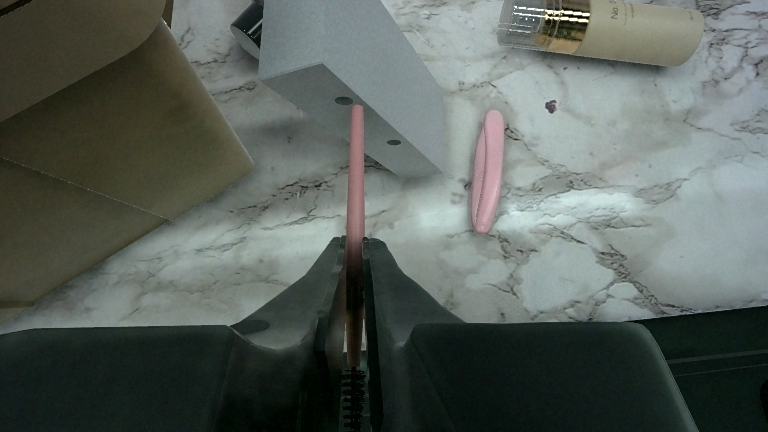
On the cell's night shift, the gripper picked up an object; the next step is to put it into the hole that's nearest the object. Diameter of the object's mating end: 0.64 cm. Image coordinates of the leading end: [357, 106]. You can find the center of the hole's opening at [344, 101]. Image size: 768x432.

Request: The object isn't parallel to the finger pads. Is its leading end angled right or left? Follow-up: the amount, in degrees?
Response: 1° right
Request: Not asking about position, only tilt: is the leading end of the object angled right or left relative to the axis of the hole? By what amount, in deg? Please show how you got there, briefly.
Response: Leading end at [357, 106]
50 mm back along its center line: [355, 233]
If it were straight, that would be at [353, 233]
The difference has a component of 1.9 px right
At about 2.77 px/mm, that's 1.9 / 2.77 = 0.7 mm
Its rear end leans asin(0.7 / 50) = 1° that way, so its leading end points left
Answer: 1° left
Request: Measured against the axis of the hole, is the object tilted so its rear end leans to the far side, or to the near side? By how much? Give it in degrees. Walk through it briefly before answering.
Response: If it were straight, the object would be seen about 63° from end-on
It's seen about 63° from end-on
Its rear end leans 63 - 63 = 0°
Answer: 0°
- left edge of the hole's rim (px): [334, 100]
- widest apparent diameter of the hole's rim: 19 px
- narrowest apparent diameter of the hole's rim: 9 px
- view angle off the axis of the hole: 63°
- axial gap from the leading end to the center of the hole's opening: 3.0 mm
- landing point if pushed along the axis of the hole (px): [357, 99]
